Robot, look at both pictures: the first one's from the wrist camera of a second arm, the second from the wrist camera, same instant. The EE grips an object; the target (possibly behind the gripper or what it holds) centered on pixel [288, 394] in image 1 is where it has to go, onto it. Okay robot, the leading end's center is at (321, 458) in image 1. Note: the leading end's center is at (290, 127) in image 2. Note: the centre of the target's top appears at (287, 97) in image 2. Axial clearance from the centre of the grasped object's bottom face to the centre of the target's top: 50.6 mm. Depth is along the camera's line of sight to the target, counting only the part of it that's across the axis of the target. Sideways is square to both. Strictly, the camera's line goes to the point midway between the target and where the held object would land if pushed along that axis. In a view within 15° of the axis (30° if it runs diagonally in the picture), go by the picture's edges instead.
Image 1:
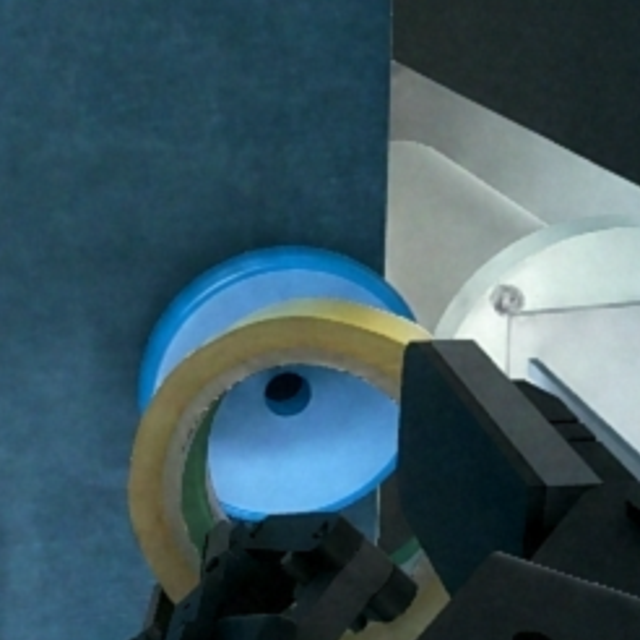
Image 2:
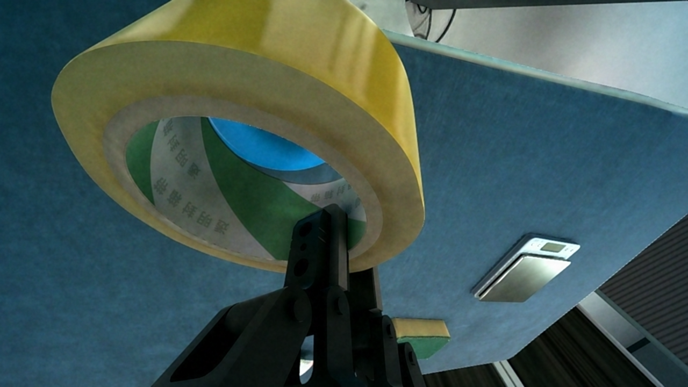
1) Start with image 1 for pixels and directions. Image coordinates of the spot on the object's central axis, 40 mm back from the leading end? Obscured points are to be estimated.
(306, 487)

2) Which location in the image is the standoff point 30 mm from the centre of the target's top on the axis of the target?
(307, 430)

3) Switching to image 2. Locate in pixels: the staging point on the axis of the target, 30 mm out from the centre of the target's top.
(288, 112)

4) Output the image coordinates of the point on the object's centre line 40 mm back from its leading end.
(260, 200)

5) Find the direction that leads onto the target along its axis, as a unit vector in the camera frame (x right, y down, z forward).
[-0.20, -0.57, 0.80]

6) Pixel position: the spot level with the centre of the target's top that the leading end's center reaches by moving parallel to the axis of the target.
(287, 97)

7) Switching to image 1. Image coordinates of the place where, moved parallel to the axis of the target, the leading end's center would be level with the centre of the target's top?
(287, 395)

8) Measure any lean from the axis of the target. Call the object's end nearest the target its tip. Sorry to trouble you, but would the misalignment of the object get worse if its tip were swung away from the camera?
Yes

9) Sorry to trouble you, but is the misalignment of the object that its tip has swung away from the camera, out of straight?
Yes

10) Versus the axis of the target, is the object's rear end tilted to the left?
yes

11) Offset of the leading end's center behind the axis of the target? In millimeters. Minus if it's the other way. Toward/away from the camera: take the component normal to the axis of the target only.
0.2
